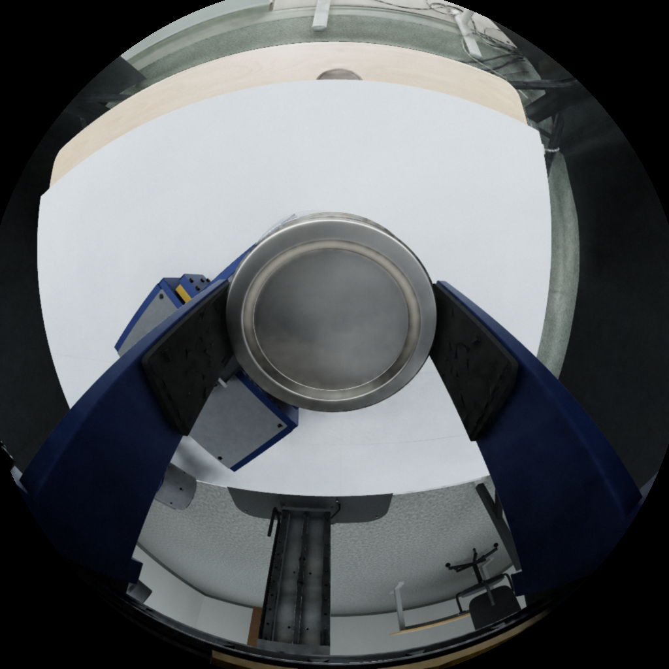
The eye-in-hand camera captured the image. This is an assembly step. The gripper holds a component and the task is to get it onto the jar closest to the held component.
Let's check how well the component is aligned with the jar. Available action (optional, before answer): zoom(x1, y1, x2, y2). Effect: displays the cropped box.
zoom(180, 180, 490, 490)
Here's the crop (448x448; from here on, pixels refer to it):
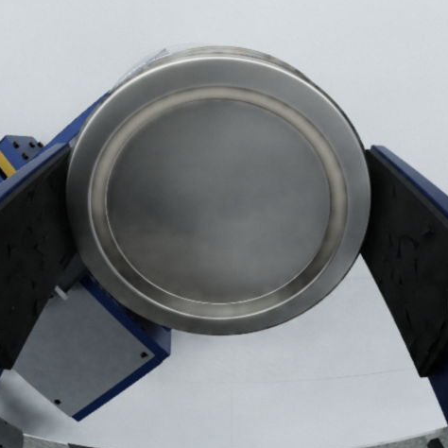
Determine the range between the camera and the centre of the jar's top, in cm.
11.0 cm
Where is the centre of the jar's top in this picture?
(185, 143)
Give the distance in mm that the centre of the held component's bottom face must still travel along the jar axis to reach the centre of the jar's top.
Can't tell exactly when looking along the axis: roughly 9 to 21 mm. A look from the side would settle it.
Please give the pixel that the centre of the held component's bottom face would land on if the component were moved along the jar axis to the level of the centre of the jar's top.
(219, 176)
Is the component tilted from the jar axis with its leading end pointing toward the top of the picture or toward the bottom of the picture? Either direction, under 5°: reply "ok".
Up
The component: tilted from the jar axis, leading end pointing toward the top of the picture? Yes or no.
Yes
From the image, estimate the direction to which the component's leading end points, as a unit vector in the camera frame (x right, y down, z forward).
[0.01, -0.47, 0.88]
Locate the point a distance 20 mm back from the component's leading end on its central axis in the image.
(217, 221)
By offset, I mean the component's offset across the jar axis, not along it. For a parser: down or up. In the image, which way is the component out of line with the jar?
down
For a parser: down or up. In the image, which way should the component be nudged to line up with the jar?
up
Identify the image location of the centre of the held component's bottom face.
(219, 186)
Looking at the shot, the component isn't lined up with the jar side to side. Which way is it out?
Right
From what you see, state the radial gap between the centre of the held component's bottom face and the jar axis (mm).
14.9 mm
